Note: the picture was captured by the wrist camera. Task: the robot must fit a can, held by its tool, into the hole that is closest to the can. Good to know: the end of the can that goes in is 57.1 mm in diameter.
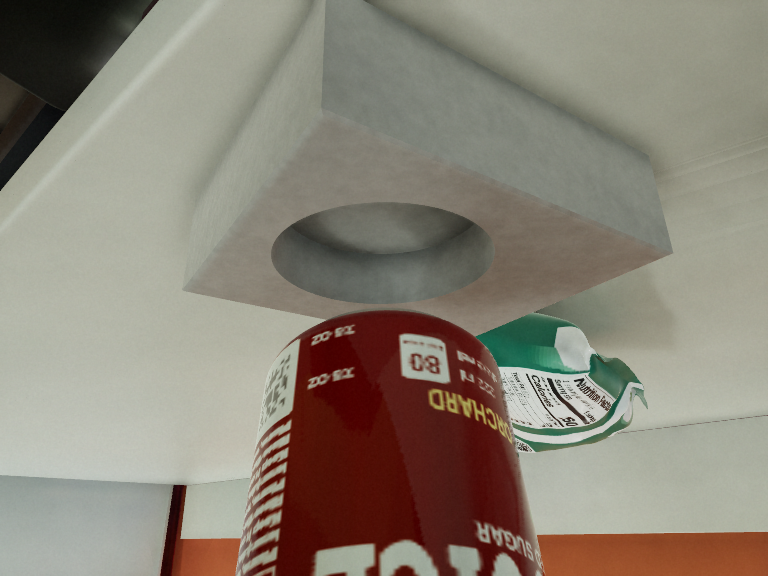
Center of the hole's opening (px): (383, 262)
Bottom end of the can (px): (383, 372)
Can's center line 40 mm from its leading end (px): (388, 532)
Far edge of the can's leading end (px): (384, 425)
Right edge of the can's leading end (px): (480, 369)
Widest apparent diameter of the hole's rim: 223 px
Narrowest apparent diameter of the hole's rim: 101 px
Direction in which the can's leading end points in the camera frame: [-0.03, -0.69, 0.72]
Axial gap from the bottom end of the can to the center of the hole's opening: 29 mm
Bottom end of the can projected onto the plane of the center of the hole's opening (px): (381, 269)

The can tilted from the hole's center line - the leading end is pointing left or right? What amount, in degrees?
Left, 1 deg

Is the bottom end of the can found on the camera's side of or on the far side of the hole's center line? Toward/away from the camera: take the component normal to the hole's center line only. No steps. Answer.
Far side

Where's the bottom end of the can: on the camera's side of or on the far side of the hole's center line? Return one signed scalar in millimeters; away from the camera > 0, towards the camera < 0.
+4

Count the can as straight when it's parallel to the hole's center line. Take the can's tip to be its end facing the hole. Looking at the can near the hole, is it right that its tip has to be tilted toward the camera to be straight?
Yes

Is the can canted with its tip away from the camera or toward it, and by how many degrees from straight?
Tip away from the camera, 22°
